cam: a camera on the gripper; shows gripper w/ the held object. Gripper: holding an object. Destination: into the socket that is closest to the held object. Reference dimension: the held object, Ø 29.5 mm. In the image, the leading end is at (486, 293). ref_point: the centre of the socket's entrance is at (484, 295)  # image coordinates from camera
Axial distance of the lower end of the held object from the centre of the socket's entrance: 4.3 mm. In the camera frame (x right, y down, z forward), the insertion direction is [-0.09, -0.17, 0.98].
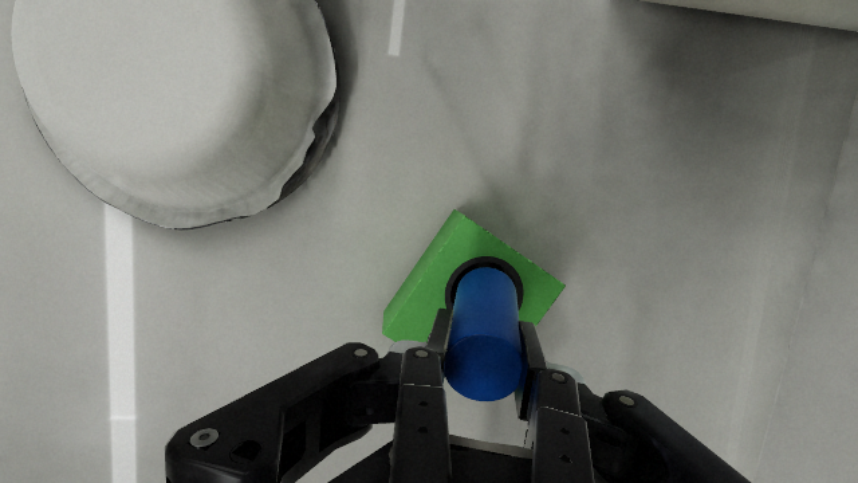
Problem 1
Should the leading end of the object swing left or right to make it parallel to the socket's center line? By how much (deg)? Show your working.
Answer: Leading end at (486, 293)
50 mm back along its center line: (483, 352)
If it were straight, that would be at (515, 333)
The difference has a component of 30.3 px left
At about 2.56 px/mm, that's 30.3 / 2.56 = 11.8 mm
Its back end leans asin(11.8 / 50) = 14° that way, so its leading end points right
Final answer: 14° left

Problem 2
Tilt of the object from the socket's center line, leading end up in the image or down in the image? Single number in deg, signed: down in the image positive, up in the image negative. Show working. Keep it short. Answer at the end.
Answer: Leading end at (486, 293)
50 mm back along its center line: (483, 352)
If it were straight, that would be at (515, 333)
The difference has a component of 20.0 px down in the image
At about 2.45 px/mm, that's 20.0 / 2.45 = 8.2 mm
Its back end leans asin(8.2 / 50) = 9° that way, so its leading end points up in the image
Final answer: -9

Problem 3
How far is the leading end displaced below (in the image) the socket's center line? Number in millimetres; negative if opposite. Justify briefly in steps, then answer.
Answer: Leading end at (486, 293), socket at (484, 295)
Gap along the axis ≈ 4.3 mm
Pushed straight in, it lands at (484, 291)
Its miss has a component of 4.0 px up in the image
Scale that way ≈ 1.88 px/mm
Offset = 4.0 / 1.88 = 2.1 mm
Final answer: -2.1

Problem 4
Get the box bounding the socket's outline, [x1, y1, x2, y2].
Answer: [450, 262, 517, 327]

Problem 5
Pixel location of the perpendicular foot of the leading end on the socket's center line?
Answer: (486, 297)

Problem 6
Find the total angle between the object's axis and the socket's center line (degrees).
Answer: 17

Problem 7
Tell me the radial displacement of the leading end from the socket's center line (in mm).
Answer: 2.1
